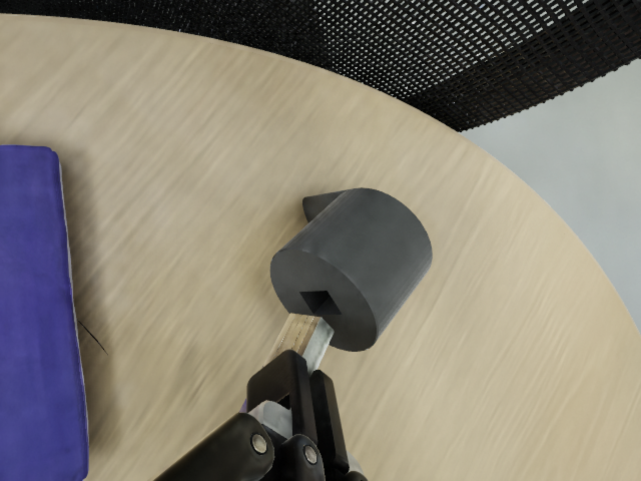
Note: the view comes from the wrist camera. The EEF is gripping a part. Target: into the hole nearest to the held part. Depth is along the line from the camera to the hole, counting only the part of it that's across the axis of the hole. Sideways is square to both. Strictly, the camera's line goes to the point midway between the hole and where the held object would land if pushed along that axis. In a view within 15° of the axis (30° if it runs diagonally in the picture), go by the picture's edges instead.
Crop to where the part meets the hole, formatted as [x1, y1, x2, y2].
[240, 250, 370, 380]
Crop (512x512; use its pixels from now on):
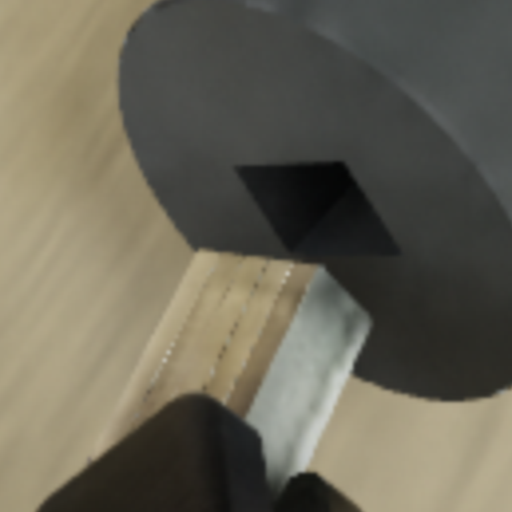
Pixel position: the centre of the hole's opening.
x=316, y=209
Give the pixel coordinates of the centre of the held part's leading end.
x=285, y=282
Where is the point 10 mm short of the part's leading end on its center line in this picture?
x=241, y=372
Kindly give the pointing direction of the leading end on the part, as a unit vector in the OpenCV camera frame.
[0.40, -0.76, 0.51]
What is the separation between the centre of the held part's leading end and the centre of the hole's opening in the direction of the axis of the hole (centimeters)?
0.83 cm
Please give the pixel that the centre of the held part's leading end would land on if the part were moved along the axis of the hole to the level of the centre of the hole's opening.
x=335, y=226
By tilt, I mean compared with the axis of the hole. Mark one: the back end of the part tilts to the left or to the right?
right
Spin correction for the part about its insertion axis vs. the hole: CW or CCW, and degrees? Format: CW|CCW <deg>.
CCW 11
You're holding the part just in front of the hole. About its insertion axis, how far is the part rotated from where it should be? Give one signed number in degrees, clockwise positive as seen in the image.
+11°
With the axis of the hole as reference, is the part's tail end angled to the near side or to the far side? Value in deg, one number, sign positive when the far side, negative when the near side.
5
